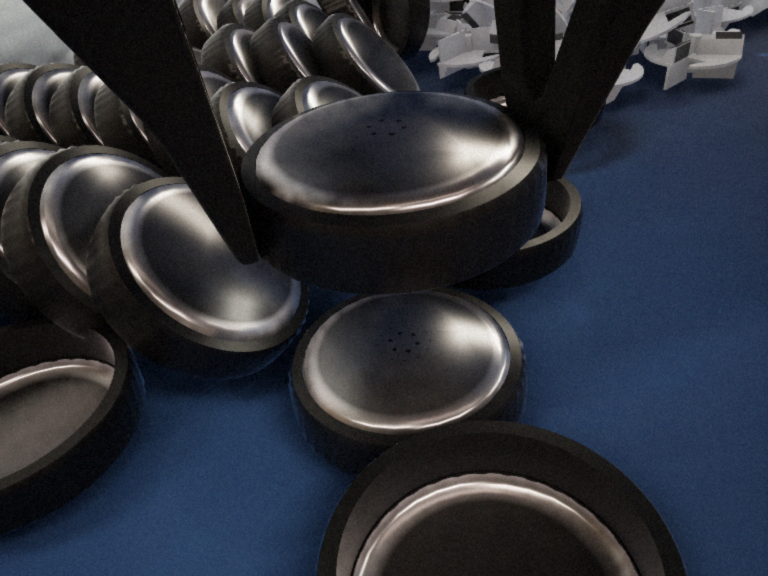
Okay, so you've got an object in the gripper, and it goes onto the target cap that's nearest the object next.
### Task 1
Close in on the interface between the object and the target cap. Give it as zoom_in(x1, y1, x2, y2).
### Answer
zoom_in(130, 90, 550, 510)
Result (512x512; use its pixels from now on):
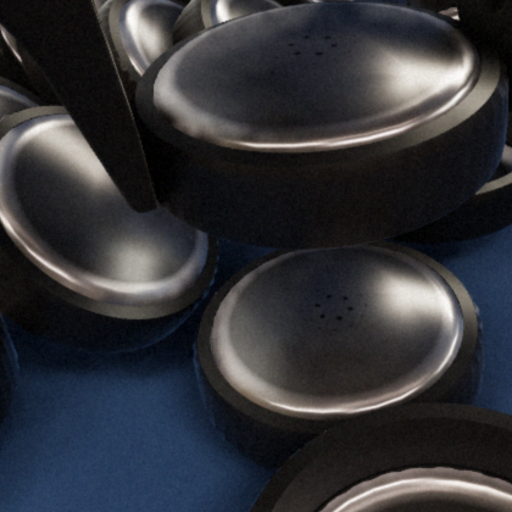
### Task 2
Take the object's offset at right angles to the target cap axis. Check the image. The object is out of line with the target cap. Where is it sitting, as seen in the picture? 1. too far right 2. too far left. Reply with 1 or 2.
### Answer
1
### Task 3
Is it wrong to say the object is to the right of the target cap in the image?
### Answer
No
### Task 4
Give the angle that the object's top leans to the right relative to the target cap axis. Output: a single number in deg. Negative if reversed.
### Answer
0
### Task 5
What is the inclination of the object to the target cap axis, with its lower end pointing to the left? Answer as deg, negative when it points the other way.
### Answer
0
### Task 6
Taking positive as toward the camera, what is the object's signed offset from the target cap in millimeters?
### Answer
+1.7 mm
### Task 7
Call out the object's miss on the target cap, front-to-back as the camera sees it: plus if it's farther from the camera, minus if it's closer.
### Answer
-1.7 mm
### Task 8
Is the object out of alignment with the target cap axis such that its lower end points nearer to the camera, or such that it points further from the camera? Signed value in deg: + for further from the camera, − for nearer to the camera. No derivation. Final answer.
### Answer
1
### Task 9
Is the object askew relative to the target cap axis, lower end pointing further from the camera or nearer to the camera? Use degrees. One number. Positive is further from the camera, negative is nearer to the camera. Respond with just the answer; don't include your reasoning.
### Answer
1
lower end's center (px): (321, 141)
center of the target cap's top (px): (333, 306)
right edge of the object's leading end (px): (499, 122)
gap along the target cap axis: 37.5 mm
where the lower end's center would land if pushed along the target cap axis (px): (338, 312)
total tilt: 1 deg
